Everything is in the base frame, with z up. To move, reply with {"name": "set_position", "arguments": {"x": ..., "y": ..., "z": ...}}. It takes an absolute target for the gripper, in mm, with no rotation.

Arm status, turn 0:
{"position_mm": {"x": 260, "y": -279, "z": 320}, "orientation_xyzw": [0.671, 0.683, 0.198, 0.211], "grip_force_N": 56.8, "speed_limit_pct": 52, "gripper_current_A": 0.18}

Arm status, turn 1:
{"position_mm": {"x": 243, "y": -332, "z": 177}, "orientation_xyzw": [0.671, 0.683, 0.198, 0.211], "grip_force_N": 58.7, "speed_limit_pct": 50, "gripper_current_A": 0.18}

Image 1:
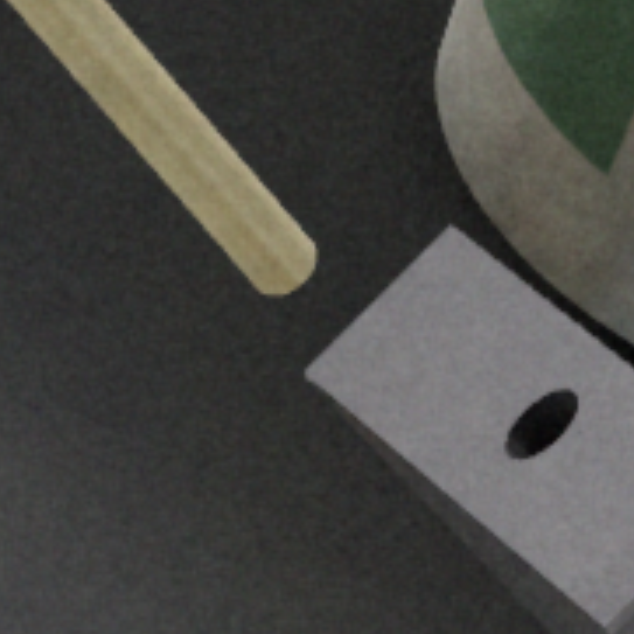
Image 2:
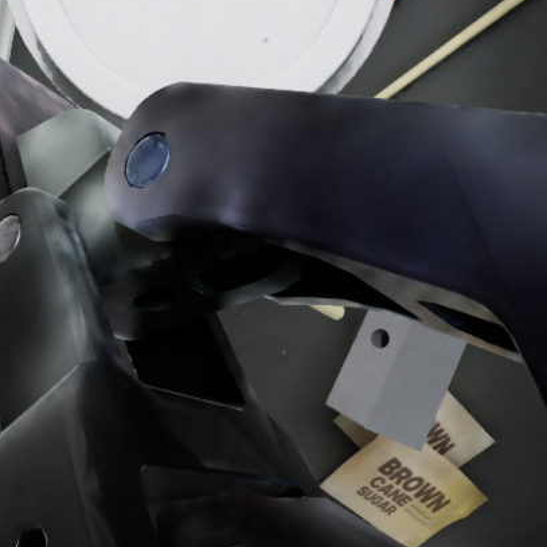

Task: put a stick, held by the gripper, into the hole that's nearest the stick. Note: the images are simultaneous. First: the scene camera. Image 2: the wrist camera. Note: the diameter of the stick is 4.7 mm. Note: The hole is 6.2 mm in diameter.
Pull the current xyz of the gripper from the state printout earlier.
{"x": 243, "y": -332, "z": 177}
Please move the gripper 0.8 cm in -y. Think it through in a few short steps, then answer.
Now at {"x": 243, "y": -332, "z": 177}
Move by {"x": 0, "y": -8, "z": 0}
x: 243 + 0 = 243
y: -332 - 8 = -340
z: 177 + 0 = 177
So: {"name": "set_position", "arguments": {"x": 243, "y": -340, "z": 177}}
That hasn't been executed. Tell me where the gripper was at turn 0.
{"x": 260, "y": -279, "z": 320}
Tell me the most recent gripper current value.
0.18 A
